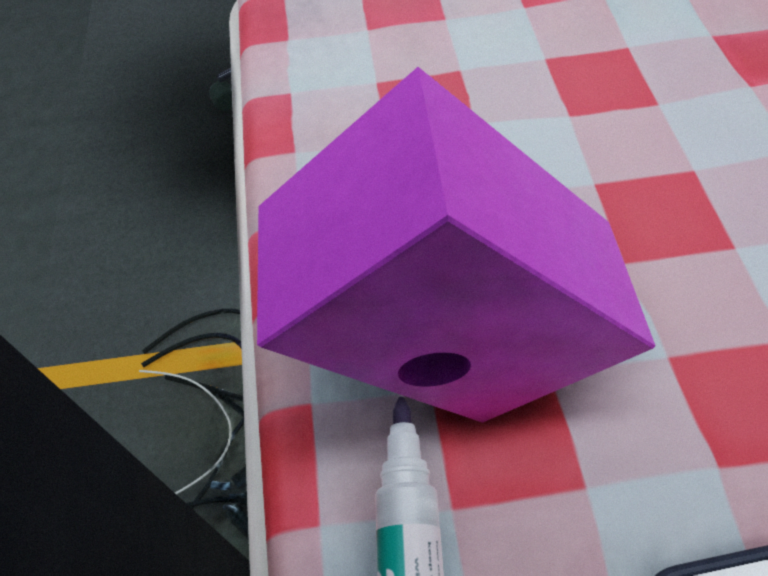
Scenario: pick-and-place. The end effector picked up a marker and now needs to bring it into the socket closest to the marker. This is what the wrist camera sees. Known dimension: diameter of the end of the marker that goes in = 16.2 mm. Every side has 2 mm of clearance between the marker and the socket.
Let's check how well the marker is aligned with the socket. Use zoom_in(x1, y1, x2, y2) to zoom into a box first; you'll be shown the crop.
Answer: zoom_in(210, 216, 570, 576)
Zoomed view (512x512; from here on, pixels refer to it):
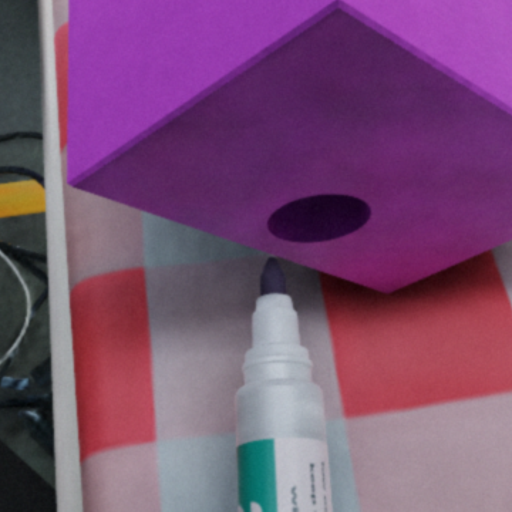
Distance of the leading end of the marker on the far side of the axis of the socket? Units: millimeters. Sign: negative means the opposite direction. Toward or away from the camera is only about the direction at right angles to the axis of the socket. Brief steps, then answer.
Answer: Leading end at (271, 257), socket at (319, 219)
Gap along the axis ≈ 3.1 mm
Pushed straight in, it lands at (270, 243)
Its miss has a component of 17.1 px to the far side
Scale that way ≈ 2.21 px/mm
Offset = 17.1 / 2.21 = 7.7 mm
So: 7.7
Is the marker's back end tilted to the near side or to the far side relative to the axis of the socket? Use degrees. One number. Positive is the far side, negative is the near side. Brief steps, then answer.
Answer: Leading end at (271, 257)
30 mm back along its center line: (279, 412)
If it were straight, that would be at (290, 409)
The difference has a component of 1.8 px to the far side
At about 1.54 px/mm, that's 1.8 / 1.54 = 1.2 mm
Its back end leans asin(1.2 / 30) = 2° that way, so its leading end points to the near side
So: 2
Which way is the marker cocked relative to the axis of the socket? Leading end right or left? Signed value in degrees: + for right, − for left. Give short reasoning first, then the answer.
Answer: Leading end at (271, 257)
30 mm back along its center line: (279, 412)
If it were straight, that would be at (290, 409)
The difference has a component of 11.4 px left
At about 5.5 px/mm, that's 11.4 / 5.5 = 2.1 mm
Its back end leans asin(2.1 / 30) = 4° that way, so its leading end points right
So: 4
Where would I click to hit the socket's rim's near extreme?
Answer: (316, 195)
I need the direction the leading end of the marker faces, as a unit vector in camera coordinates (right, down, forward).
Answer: [-0.03, -0.85, 0.52]
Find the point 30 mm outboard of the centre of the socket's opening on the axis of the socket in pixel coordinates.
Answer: (343, 372)
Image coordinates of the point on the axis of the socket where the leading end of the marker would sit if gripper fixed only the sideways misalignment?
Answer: (321, 233)
